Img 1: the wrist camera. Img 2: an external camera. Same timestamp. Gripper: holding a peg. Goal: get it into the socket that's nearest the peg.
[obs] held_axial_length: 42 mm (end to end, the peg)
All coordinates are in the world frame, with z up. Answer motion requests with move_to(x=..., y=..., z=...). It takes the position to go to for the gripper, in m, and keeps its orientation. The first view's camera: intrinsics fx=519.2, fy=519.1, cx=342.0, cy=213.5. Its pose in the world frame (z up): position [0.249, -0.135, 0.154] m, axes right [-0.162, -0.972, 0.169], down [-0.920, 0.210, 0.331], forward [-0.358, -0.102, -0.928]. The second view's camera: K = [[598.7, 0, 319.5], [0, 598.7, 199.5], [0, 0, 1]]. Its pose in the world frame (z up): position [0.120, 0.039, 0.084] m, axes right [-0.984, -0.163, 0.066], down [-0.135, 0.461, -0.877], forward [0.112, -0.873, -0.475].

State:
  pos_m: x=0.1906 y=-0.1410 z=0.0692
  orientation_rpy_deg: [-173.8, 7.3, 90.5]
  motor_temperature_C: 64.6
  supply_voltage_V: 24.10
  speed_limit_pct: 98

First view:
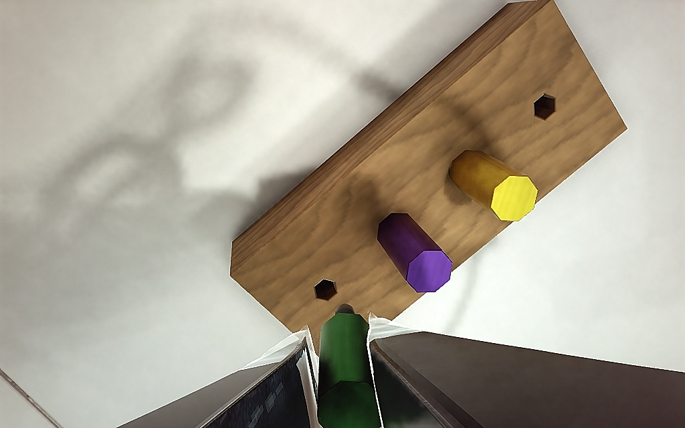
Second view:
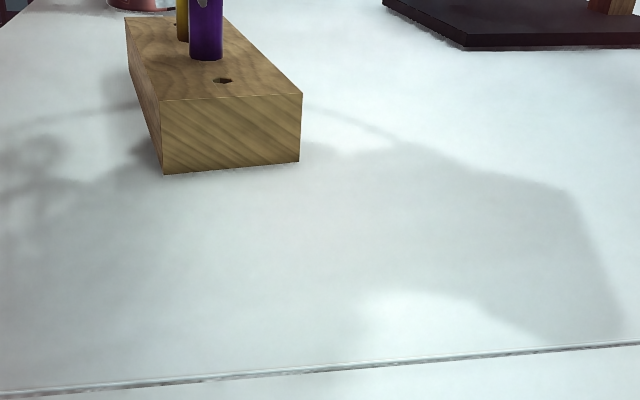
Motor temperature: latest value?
64.6 C
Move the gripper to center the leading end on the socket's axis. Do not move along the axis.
move_to(x=0.1841, y=-0.1383, z=0.0692)
